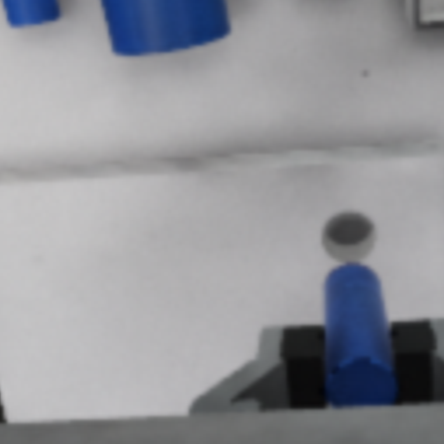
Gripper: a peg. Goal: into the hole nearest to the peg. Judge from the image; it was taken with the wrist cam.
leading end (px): (352, 288)
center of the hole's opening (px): (348, 237)
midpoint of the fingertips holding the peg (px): (358, 345)
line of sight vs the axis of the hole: 23°
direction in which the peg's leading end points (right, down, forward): [-0.01, -0.37, 0.93]
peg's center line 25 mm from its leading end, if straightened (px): (356, 333)
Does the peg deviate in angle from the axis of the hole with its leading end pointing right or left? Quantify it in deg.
0°
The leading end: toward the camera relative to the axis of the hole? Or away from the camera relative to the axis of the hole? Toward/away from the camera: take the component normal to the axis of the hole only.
away
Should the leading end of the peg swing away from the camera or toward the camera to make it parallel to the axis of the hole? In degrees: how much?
toward, 1°
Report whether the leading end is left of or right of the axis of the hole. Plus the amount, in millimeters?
left, 0.3 mm
